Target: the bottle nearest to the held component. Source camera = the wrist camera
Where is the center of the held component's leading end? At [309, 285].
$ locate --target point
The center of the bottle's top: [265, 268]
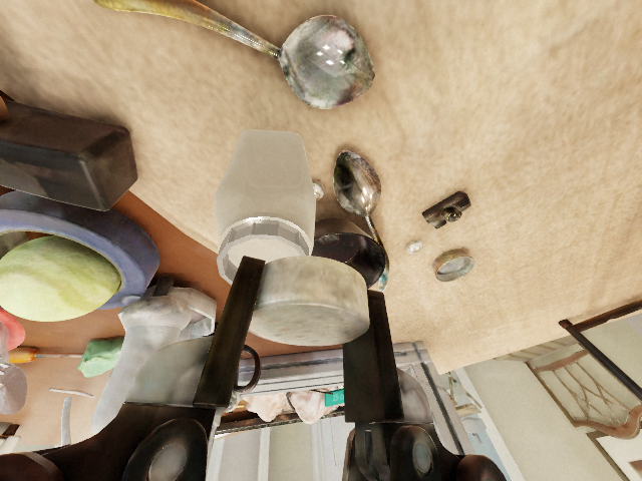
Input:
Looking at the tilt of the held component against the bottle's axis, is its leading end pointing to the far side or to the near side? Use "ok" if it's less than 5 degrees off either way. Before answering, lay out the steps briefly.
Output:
If it were straight, the held component would be seen about 53° from end-on
It's seen about 62° from end-on
Its tail end leans 62 - 53 = 9° to the far side, so its leading end points to the near side
Answer: near side
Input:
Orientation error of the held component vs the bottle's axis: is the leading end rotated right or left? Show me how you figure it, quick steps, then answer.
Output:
Leading end at [309, 285]
10 mm back along its center line: [307, 312]
If it were straight, that would be at [311, 310]
The difference has a component of 4.2 px left
At about 2.95 px/mm, that's 4.2 / 2.95 = 1.4 mm
Its tail end leans asin(1.4 / 10) = 8° that way, so its leading end points right
Answer: right
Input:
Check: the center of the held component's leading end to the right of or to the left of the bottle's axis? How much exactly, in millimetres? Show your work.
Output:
Leading end at [309, 285], bottle at [265, 268]
Gap along the axis ≈ 9.6 mm
Pushed straight on, it lands at [307, 266]
Its miss has a component of 42.5 px right
Scale that way ≈ 2.55 px/mm
Offset = 42.5 / 2.55 = 16.7 mm
Answer: right, 16.7 mm
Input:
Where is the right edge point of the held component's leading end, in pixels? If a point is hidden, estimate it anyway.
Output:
[364, 291]
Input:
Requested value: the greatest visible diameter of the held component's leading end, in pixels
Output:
113 px
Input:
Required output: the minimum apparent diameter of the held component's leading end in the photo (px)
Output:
53 px
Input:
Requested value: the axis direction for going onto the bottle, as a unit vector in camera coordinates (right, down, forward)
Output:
[-0.12, -0.66, 0.74]
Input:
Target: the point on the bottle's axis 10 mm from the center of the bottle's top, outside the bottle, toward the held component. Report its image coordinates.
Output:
[263, 289]
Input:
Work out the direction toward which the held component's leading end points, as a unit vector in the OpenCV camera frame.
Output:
[0.04, -0.77, 0.63]
